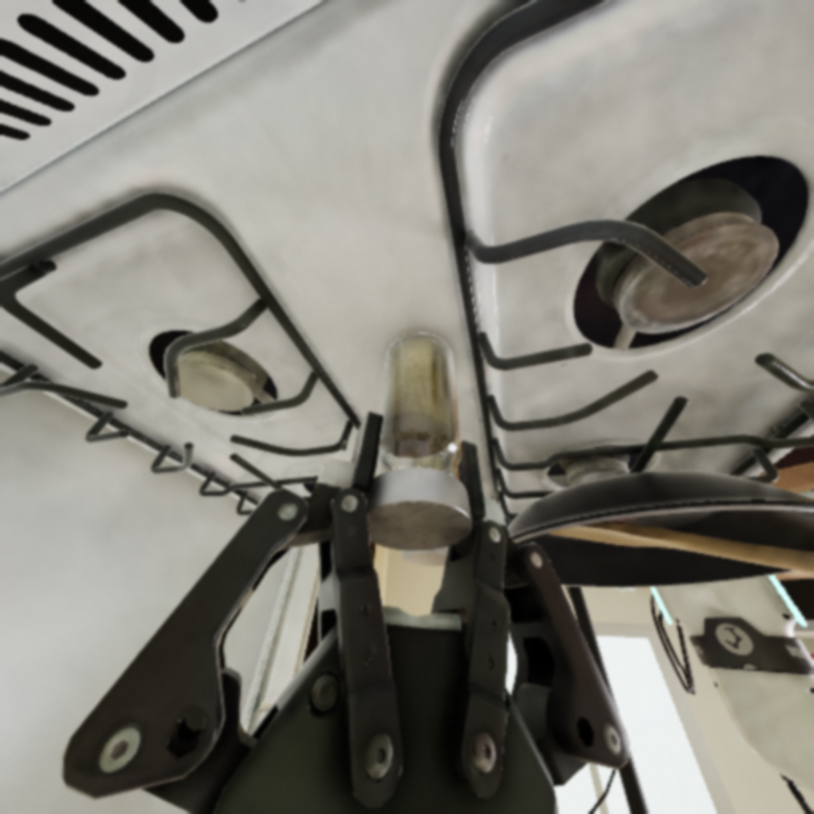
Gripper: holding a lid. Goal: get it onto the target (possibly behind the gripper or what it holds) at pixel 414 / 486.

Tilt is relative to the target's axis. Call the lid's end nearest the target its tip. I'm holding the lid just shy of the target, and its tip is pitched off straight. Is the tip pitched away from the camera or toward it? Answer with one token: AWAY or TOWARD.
AWAY
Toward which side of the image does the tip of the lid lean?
Left
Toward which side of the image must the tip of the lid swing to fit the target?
Right
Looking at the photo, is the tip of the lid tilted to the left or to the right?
To the left.
